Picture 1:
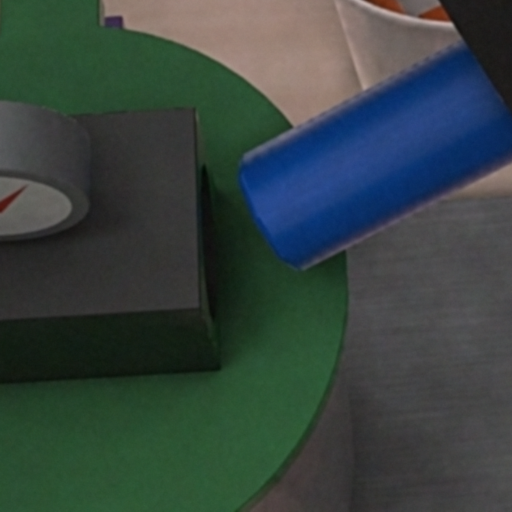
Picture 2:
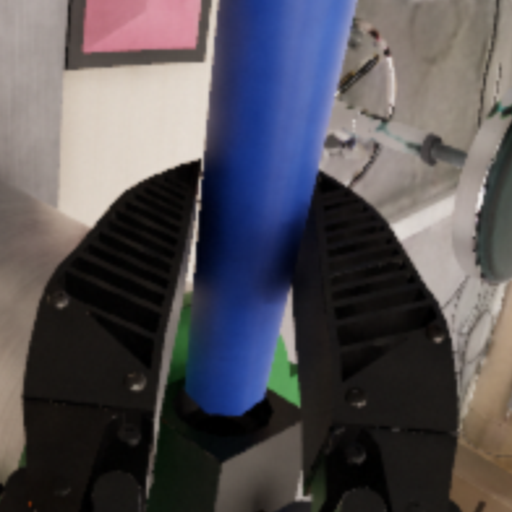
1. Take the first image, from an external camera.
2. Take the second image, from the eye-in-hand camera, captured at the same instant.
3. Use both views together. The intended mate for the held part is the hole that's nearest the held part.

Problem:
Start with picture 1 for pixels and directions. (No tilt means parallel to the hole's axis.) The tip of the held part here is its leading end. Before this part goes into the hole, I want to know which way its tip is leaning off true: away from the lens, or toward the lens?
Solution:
Away from the lens

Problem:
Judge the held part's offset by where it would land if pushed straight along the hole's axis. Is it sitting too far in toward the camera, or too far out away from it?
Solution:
Too far in toward the camera

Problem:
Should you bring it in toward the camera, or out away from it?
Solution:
Out away from it

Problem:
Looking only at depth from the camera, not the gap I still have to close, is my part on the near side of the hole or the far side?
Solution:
It's on the near side.

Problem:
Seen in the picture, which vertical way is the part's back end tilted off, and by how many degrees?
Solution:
Up, 23.1°

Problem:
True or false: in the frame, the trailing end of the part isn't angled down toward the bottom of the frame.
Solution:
True

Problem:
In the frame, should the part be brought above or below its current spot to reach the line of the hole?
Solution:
Below

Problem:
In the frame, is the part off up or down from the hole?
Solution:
up
